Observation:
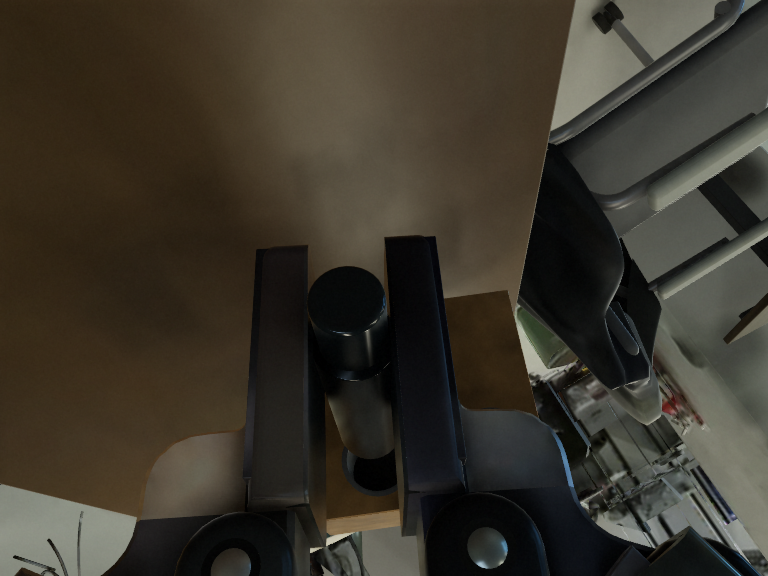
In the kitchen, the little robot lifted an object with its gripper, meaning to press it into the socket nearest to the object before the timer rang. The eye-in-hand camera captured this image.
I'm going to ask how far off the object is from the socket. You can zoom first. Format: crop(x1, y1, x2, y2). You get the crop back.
crop(300, 310, 510, 520)
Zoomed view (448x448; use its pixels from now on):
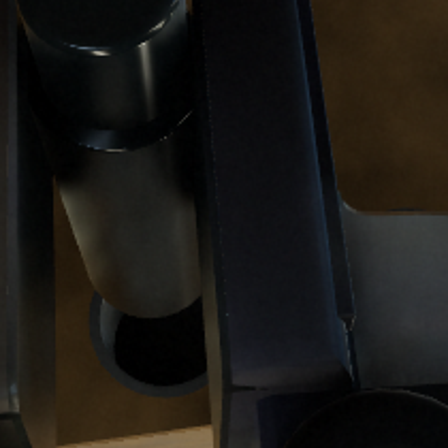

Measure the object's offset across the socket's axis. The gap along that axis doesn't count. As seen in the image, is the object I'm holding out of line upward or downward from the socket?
upward

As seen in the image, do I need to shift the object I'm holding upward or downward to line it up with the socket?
downward

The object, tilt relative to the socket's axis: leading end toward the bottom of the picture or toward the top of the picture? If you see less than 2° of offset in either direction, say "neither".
neither

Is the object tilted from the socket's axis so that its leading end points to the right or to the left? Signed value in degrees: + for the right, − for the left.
-1.3

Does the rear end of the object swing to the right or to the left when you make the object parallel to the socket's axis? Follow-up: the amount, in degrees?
Left, 1.3°
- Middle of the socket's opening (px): [165, 317]
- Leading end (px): [151, 253]
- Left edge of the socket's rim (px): [99, 318]
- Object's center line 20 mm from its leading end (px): [137, 180]
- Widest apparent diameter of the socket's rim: 135 px
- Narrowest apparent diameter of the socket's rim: 131 px
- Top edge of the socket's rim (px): [165, 251]
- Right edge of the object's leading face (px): [217, 252]
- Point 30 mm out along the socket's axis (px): [140, 237]
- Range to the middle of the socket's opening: 14.3 cm
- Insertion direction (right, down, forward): [0.06, 0.46, 0.89]
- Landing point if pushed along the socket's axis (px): [164, 296]
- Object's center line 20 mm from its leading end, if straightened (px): [131, 186]
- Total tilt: 2.0°
